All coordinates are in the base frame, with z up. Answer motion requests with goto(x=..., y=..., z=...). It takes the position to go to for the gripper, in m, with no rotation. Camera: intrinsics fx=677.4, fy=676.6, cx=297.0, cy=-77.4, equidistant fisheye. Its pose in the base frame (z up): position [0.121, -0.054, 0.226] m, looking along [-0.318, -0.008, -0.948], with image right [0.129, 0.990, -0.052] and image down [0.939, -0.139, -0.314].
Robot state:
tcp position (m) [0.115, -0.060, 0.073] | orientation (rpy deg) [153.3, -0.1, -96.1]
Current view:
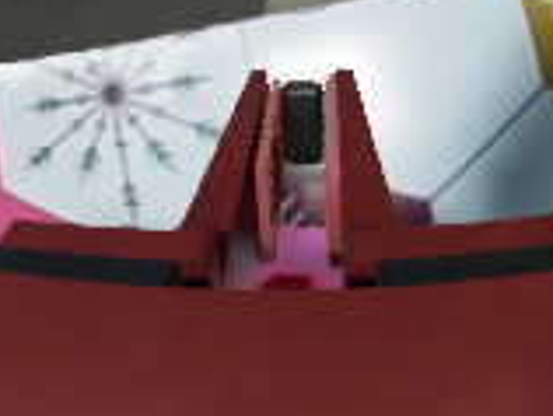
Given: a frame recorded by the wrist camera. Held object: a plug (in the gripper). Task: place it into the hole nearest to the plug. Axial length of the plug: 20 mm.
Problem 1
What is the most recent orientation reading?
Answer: [153.3, -0.1, -96.1]
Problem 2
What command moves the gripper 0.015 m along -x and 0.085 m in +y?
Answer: goto(x=0.100, y=0.025, z=0.073)
